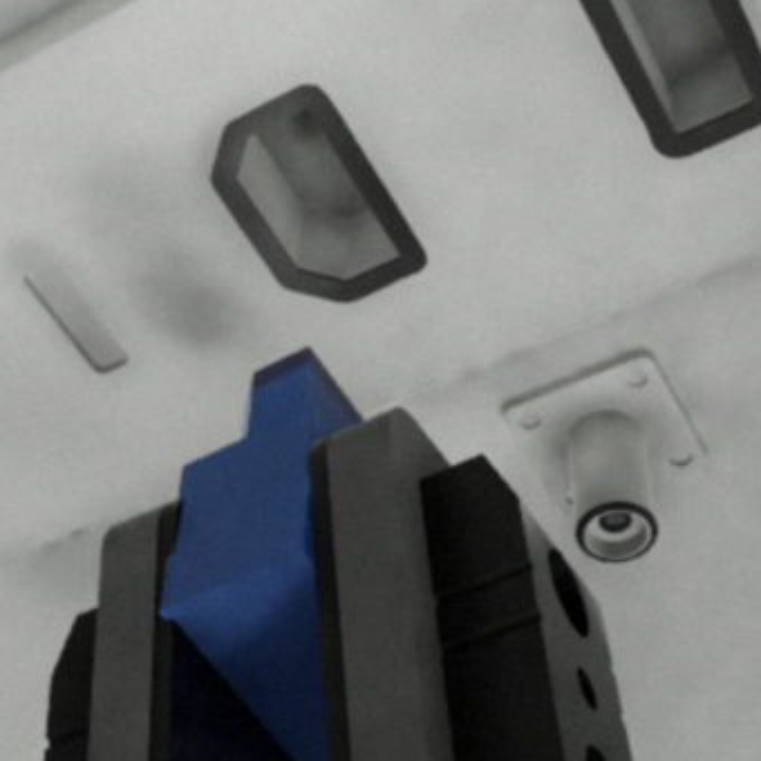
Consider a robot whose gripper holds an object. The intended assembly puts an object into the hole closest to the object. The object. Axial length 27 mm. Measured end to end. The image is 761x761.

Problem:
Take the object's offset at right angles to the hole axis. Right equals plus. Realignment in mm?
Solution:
-2.8 mm
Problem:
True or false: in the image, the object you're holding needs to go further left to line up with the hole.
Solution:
True
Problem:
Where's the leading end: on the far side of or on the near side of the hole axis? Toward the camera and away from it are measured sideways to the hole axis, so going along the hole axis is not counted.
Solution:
Far side
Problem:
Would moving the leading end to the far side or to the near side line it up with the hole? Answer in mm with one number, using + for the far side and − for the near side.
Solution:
-2.5
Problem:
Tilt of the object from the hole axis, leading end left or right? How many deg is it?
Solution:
0°
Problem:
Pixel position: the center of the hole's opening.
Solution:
[311, 206]
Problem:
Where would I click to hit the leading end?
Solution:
[324, 439]
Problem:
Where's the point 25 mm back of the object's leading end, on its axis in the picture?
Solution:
[311, 658]
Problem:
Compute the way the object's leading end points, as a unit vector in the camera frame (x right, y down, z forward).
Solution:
[0.06, -0.65, 0.76]
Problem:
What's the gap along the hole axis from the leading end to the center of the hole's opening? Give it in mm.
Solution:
31.5 mm
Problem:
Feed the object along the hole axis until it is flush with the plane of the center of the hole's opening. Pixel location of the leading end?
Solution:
[338, 230]
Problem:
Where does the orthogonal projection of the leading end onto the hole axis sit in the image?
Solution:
[292, 414]
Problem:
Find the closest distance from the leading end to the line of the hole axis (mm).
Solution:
3.7 mm
